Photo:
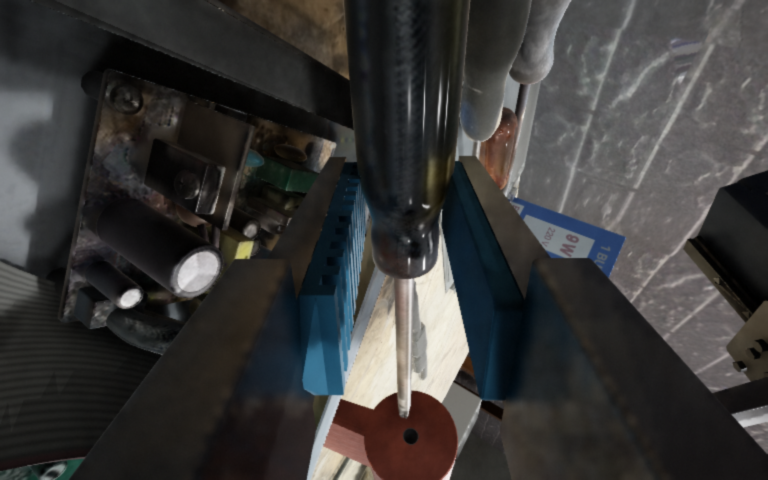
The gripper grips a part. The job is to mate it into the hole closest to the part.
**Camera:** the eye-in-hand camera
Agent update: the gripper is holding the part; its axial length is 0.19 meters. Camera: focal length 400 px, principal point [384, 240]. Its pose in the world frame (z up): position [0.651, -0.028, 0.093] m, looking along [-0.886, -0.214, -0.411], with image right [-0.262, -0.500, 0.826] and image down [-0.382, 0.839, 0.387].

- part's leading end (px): [404, 416]
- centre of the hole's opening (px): [410, 436]
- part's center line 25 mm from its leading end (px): [404, 390]
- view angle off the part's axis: 21°
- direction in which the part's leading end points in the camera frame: [0.03, 0.71, 0.71]
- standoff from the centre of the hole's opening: 10 mm
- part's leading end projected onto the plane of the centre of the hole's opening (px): [404, 424]
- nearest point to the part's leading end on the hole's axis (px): [410, 428]
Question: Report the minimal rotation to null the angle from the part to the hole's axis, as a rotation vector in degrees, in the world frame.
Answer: [0, -1, 3]
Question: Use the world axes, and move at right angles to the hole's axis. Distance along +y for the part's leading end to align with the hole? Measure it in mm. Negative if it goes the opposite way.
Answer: 3
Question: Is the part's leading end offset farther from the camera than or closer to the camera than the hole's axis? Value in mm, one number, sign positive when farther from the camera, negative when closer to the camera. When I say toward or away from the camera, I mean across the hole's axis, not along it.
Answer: 5
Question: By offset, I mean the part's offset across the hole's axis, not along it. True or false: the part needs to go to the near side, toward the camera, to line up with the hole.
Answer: True
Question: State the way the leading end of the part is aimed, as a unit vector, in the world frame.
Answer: [-0.90, 0.43, 0.01]
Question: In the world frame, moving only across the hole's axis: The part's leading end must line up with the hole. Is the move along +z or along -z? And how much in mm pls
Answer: 5 mm +z
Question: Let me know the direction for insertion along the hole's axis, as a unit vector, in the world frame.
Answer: [-0.93, 0.38, 0.00]
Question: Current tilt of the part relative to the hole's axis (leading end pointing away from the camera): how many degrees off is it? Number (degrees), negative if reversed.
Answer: -3
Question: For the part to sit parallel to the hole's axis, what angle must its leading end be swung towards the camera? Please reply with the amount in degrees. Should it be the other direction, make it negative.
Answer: -3
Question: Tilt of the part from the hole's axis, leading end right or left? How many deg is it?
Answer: 1° left
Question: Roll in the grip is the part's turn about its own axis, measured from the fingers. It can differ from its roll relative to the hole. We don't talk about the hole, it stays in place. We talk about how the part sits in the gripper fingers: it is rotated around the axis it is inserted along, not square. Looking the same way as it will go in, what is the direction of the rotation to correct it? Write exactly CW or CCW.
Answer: CCW
